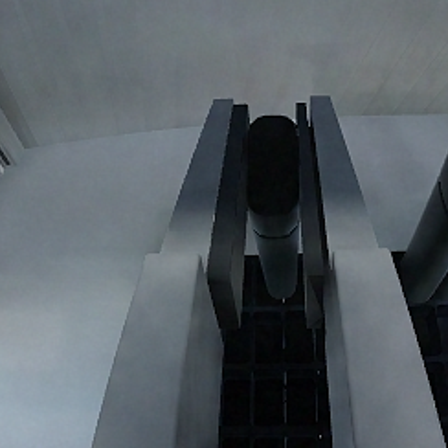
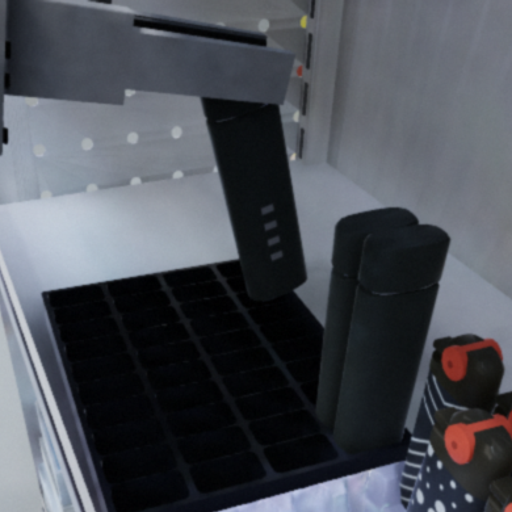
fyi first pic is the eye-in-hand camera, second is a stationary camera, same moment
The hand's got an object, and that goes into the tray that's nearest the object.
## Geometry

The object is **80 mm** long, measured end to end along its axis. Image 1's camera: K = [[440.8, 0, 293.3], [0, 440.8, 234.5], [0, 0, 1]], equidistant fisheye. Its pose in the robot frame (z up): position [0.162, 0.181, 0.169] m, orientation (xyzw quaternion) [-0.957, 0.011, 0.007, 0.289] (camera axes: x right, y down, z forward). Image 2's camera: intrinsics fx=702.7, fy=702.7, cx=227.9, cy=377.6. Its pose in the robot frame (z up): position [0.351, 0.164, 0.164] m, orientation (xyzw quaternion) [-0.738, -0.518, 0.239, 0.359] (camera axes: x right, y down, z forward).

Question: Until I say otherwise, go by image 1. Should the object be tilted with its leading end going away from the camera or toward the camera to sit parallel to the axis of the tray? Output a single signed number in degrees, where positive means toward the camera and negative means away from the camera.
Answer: 14

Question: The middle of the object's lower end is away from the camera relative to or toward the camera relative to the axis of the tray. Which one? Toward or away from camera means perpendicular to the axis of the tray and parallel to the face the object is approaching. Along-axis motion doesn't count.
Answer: toward
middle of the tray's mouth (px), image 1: [283, 281]
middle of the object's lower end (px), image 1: [281, 269]
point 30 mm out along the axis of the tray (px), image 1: [279, 239]
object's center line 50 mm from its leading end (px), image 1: [276, 218]
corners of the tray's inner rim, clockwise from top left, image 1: [168, 260], [399, 254], [406, 301], [162, 306]
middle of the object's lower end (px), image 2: [278, 287]
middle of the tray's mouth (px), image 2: [283, 321]
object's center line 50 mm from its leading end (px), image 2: [252, 160]
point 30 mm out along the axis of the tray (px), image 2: [289, 249]
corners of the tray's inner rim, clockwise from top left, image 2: [213, 265], [261, 257], [372, 393], [313, 407]
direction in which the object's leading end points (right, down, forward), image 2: [0.21, 0.69, 0.69]
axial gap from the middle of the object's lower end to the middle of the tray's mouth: 15.3 mm
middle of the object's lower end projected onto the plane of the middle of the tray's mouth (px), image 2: [275, 322]
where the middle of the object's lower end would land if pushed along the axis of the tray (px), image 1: [283, 288]
